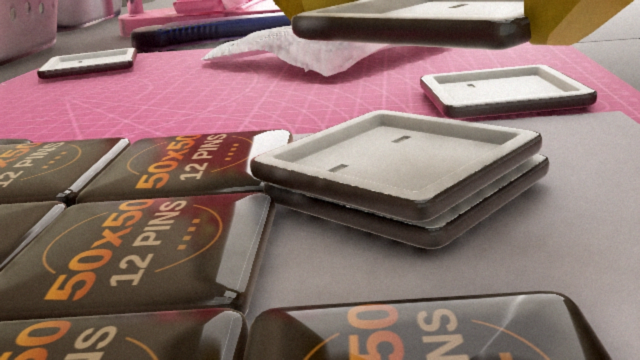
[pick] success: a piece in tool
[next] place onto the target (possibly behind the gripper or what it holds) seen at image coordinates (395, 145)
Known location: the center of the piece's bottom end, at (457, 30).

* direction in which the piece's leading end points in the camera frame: [0.09, 0.93, 0.35]
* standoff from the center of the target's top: 26.0 mm
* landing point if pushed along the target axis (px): (459, 149)
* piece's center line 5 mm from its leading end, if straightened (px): (457, 5)
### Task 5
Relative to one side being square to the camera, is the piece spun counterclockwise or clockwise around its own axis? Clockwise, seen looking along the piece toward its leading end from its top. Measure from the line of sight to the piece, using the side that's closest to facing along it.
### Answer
clockwise
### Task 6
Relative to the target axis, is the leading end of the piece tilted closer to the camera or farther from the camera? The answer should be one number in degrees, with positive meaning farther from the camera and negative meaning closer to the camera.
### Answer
0
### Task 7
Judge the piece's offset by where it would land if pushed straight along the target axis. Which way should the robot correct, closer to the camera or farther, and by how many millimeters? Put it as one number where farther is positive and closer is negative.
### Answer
+5.2 mm
